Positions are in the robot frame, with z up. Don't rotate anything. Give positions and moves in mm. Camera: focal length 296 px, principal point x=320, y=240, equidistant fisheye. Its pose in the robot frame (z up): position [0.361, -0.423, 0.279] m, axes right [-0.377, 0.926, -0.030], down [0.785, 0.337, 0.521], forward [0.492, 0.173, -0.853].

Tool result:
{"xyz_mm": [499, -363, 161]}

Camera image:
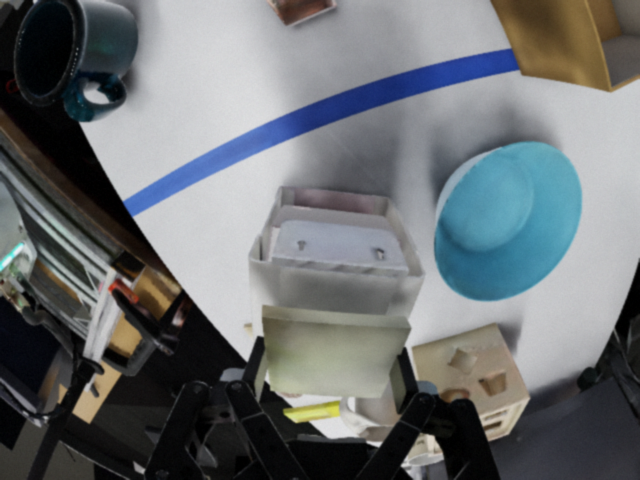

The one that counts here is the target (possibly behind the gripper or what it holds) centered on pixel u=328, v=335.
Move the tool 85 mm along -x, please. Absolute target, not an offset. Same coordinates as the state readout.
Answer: [414, -363, 161]

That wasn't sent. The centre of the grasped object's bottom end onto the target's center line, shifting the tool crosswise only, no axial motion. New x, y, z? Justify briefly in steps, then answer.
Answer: Now at [499, -363, 161]
Move by [12, 4, 0]
x: 499 + 12 = 511
y: -363 + 4 = -359
z: 161 + 0 = 161
=> [511, -359, 161]
